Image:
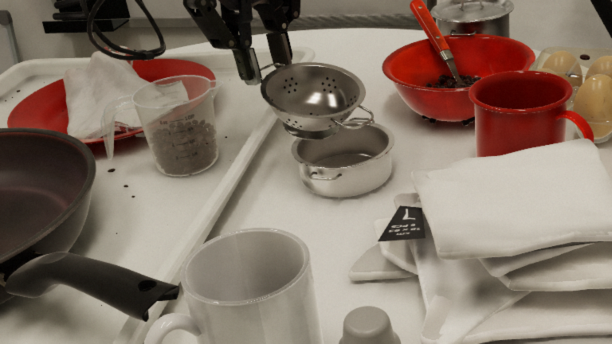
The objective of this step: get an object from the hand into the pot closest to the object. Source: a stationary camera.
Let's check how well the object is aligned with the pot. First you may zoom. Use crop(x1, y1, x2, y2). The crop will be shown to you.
crop(220, 20, 470, 270)
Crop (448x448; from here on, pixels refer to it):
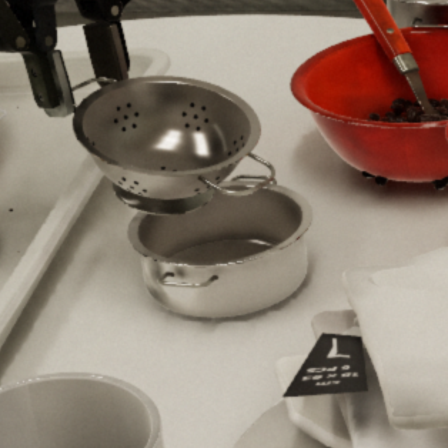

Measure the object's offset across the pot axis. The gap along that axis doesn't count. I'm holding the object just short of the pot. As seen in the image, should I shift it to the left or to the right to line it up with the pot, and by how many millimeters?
To the right, 27.6 mm

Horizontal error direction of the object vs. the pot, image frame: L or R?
L

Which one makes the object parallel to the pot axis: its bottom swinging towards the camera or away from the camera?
towards

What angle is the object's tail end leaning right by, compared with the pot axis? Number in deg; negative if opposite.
+9

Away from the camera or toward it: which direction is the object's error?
Away from the camera.

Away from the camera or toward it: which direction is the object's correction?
Toward the camera.

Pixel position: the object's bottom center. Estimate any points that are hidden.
x=163, y=185

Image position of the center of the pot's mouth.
x=219, y=220

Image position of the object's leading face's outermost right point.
x=214, y=185

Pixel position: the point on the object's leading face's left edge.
x=112, y=185

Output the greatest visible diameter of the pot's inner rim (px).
168 px

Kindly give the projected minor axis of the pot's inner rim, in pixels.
75 px

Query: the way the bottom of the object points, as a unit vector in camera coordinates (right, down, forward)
[-0.04, 0.79, 0.61]

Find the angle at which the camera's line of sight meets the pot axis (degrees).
64°

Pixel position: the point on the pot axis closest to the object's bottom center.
x=216, y=196

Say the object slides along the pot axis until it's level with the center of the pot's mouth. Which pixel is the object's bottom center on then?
x=167, y=209
